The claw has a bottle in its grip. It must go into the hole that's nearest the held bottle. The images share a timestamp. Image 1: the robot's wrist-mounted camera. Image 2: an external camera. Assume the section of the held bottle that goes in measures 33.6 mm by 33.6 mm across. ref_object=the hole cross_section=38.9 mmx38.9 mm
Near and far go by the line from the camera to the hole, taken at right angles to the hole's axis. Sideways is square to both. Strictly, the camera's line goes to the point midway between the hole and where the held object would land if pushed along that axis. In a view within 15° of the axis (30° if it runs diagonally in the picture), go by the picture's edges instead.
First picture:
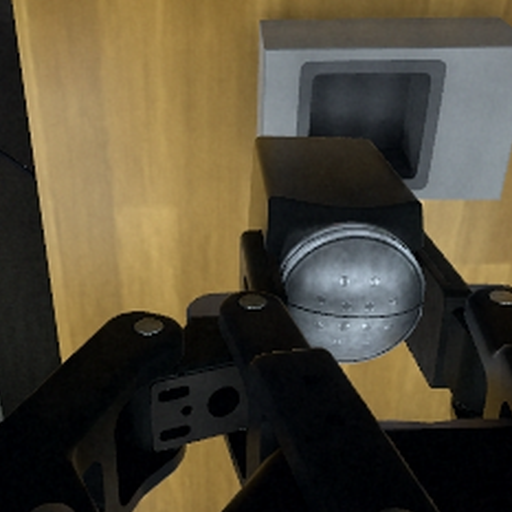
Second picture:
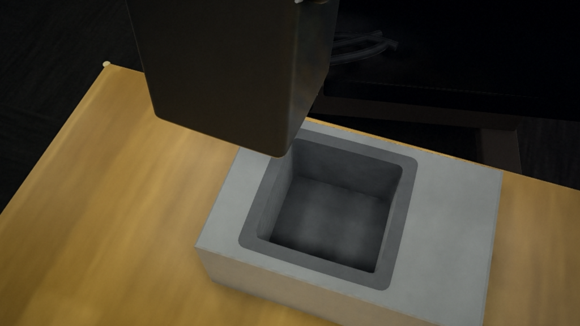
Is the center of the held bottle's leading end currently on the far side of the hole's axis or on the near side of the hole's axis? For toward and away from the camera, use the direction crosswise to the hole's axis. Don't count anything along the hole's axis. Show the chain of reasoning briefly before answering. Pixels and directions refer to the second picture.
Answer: The second picture: leading end at (245, 92), hole at (331, 200)
The first picture: leading end at (307, 192), hole at (366, 128)
Let g be the gap along the axis, d the offset away from the second picture's camera, and s the offset to the right in the second picture
s ≈ -22.9 mm
In the second picture it looks 23.8 mm out along the axis: 0.45 g + 0.88 d + 0.15 s = 23.8
In the first picture it looks 9.8 mm out along the axis: 0.42 g - 0.9 d + 0.11 s = 9.8
Solving: g = 45.6 mm, d = 7.6 mm
Answer: far side

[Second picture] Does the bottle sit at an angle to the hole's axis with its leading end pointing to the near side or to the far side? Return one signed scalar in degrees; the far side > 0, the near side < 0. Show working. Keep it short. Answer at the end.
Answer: If it were straight, the bottle would be seen about 39° from end-on
It's seen about 45° from end-on
Its rear end leans 45 - 39 = 6° to the far side, so its leading end points to the near side
Answer: -6

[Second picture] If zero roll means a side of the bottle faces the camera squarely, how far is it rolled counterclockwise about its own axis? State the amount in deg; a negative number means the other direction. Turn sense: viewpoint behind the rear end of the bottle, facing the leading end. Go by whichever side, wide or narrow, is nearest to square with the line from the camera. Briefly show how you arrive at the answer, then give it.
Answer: Across its leading end, its midline runs from (185, 73) to (309, 112)
Square to the camera, that would run from (177, 93) to (312, 91)
So it's rolled about 26° clockwise
Answer: -26

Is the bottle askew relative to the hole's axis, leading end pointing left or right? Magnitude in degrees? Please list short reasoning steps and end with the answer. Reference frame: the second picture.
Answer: Leading end at (245, 92)
20 mm back along its center line: (243, 25)
If it were straight, that would be at (236, 32)
The difference has a component of 7.0 px right
At about 4.69 px/mm, that's 7.0 / 4.69 = 1.5 mm
Its rear end leans asin(1.5 / 20) = 4° that way, so its leading end points left
Answer: left, 4 degrees

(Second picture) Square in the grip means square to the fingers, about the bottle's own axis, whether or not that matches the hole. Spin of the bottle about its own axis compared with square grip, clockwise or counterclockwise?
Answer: clockwise

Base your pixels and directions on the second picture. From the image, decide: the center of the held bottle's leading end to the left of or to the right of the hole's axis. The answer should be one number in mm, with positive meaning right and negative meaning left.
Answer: -22.9

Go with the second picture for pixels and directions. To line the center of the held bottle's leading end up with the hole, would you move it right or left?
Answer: right

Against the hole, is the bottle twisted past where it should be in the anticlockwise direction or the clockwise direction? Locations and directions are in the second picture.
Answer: clockwise
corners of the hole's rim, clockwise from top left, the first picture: (312, 73), (433, 72), (416, 180), (305, 180)
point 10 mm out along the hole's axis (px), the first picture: (371, 140)
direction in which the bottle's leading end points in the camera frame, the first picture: [0.01, -0.41, 0.91]
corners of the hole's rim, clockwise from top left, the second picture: (292, 136), (405, 166), (377, 275), (252, 237)
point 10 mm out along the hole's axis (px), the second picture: (333, 185)
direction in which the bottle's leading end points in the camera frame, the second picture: [-0.05, 0.60, 0.79]
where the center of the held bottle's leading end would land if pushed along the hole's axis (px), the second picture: (259, 180)
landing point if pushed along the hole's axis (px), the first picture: (294, 130)
